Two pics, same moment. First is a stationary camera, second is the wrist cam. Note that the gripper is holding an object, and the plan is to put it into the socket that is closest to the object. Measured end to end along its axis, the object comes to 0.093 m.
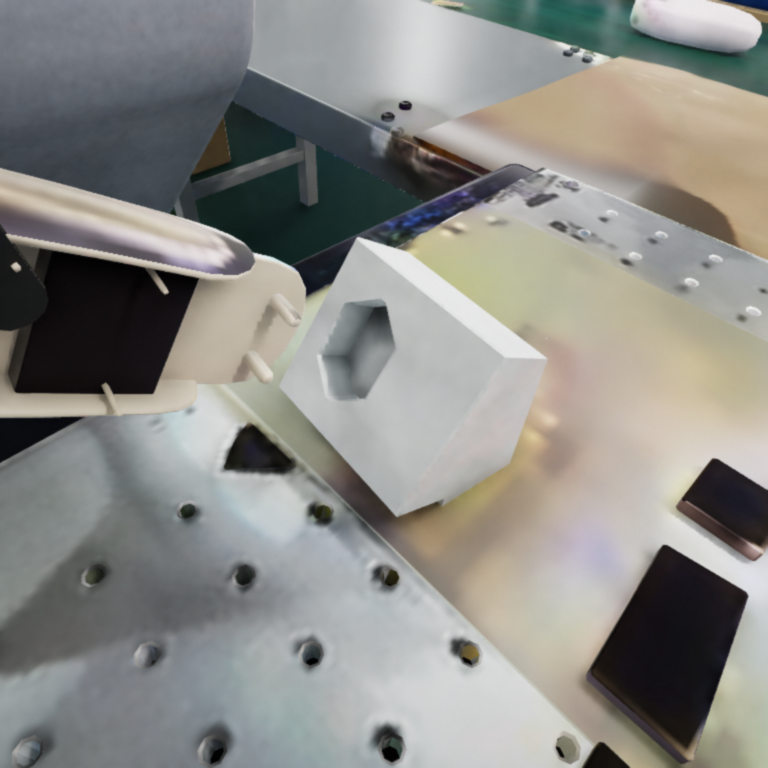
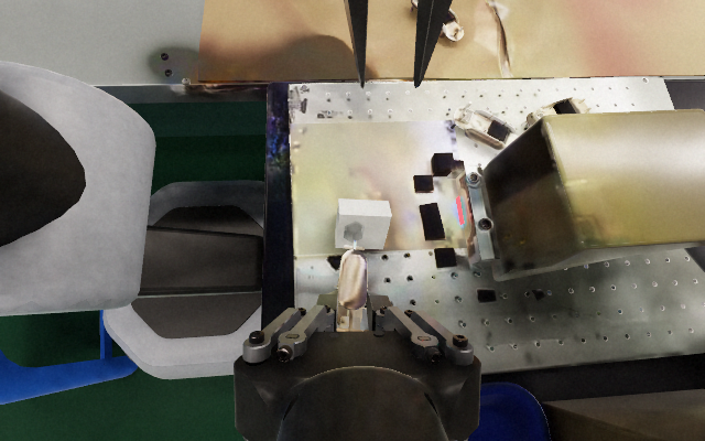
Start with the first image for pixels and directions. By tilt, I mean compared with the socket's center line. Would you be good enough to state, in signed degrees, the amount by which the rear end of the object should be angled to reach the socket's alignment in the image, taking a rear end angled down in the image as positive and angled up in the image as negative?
+2°
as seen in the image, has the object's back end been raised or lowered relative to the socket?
it's been raised.
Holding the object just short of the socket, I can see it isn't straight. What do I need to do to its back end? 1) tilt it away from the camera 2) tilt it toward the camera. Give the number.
2
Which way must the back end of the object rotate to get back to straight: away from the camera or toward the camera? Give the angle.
Toward the camera, 5°
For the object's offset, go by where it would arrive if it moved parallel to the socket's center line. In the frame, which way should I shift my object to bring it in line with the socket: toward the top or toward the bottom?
bottom
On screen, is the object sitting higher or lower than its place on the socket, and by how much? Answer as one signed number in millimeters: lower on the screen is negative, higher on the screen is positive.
+4.1 mm
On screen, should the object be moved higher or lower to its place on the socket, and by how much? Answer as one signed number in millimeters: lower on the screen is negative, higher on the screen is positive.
-4.1 mm
